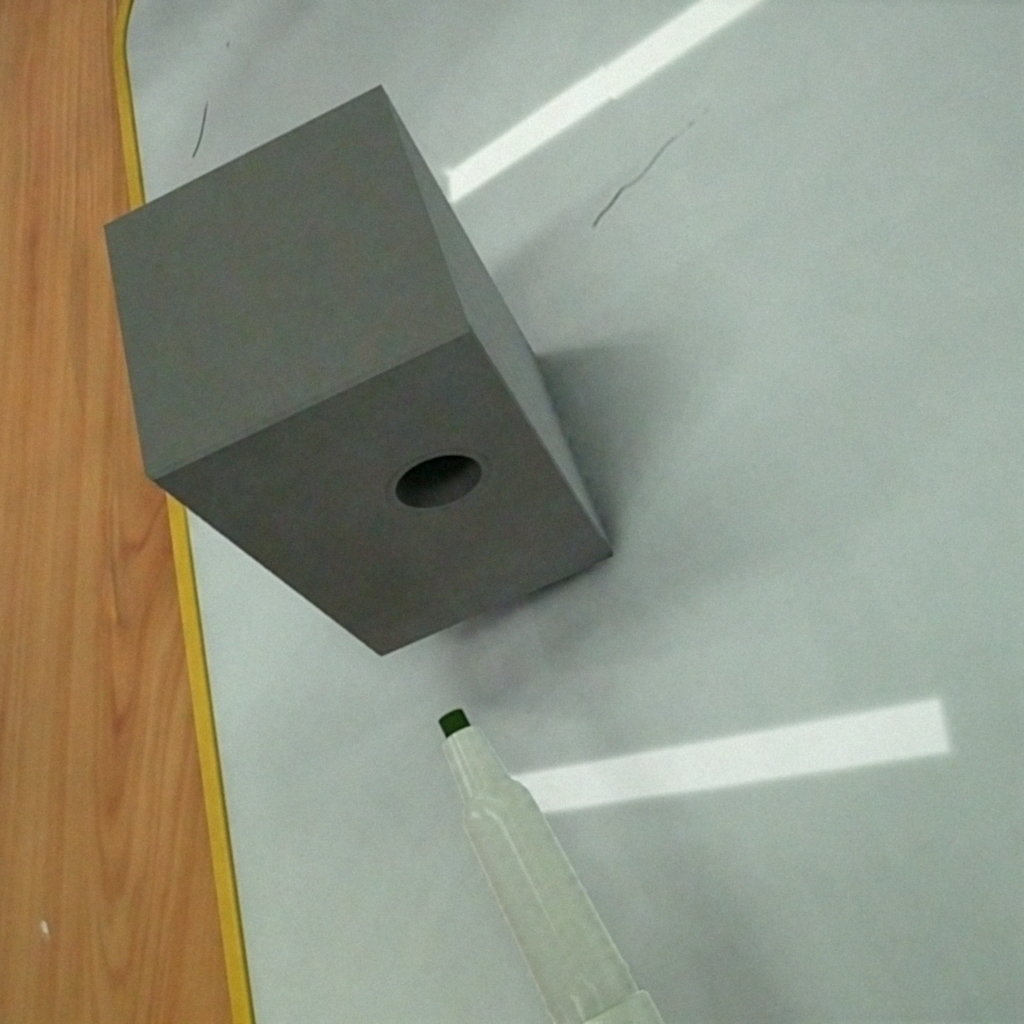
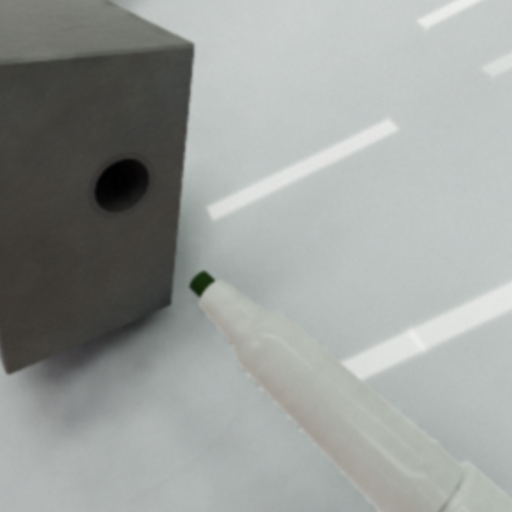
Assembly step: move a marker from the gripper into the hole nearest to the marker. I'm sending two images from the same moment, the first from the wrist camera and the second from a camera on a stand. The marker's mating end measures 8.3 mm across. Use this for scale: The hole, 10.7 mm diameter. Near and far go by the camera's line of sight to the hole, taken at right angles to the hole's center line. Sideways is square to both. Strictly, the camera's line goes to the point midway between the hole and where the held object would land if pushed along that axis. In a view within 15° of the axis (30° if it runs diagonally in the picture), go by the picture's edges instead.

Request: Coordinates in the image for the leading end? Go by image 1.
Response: (450, 715)

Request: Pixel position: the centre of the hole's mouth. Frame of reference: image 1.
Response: (438, 482)

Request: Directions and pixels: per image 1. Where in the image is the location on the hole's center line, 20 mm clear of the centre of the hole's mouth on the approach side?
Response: (484, 625)

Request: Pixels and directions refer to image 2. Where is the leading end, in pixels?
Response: (198, 280)

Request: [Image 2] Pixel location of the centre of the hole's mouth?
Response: (122, 186)

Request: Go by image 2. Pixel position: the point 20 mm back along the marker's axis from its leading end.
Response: (325, 399)

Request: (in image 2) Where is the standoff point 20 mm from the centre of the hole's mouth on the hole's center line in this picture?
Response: (185, 249)

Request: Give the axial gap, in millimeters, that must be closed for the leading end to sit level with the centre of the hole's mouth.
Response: 30.2 mm

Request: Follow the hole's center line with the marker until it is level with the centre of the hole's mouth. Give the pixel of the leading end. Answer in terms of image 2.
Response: (93, 171)

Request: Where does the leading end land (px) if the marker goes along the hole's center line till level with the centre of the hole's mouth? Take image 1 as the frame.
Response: (383, 484)

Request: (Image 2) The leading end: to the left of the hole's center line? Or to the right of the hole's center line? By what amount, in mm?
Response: Left, 1.7 mm

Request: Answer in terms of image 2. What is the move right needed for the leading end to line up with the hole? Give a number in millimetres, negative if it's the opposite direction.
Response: +1.7

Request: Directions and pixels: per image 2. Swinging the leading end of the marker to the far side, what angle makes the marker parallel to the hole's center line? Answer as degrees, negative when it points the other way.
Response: +10.7

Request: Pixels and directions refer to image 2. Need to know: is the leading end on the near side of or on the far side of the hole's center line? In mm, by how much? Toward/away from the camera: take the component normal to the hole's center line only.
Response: Near side, 6.8 mm

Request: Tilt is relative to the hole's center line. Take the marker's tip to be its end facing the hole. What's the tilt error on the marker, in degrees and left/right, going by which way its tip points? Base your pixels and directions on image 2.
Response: 2.6° left

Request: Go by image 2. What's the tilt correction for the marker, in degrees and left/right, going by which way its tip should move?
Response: 2.6° right
